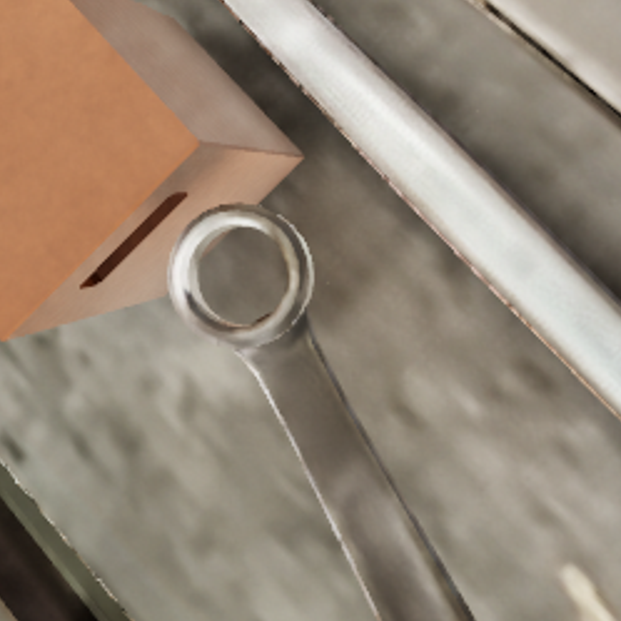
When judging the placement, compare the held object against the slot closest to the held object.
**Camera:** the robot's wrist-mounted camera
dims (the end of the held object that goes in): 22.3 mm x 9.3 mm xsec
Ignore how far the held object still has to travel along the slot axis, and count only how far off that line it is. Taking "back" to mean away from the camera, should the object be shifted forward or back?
back

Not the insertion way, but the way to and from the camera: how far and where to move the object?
11.6 mm farther from the camera

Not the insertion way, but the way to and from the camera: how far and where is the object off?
11.6 mm too close to the camera

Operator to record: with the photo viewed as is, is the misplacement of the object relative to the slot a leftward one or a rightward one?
Rightward

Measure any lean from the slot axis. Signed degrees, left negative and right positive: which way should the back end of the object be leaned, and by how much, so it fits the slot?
+14°

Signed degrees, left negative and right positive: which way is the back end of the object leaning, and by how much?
-14°

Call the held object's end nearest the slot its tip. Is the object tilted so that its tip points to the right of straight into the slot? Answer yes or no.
yes

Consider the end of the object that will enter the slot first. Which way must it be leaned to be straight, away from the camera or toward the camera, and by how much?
Away from the camera, 2°
